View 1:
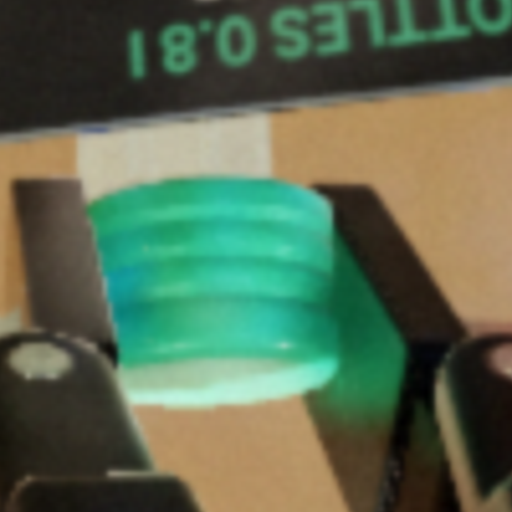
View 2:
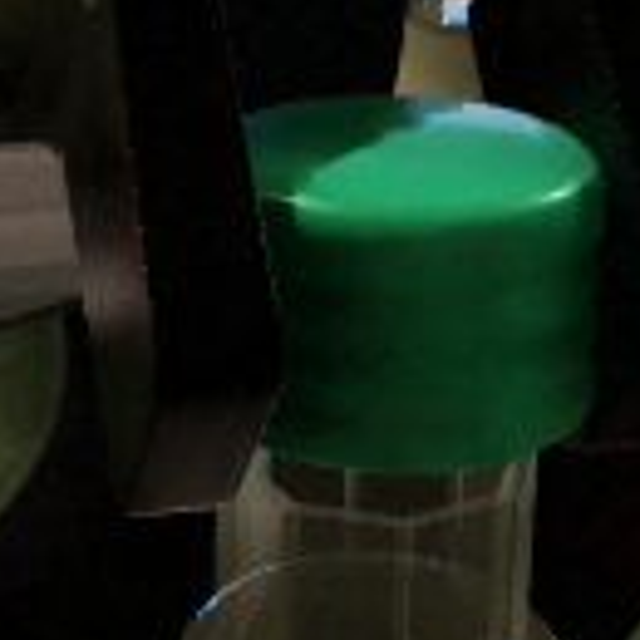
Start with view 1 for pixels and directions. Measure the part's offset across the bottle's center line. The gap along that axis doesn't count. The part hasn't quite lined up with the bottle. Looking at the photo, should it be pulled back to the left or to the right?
It should be pulled back to the left.
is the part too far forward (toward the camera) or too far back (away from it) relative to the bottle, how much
too far forward, 3.0 mm
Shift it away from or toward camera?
Away
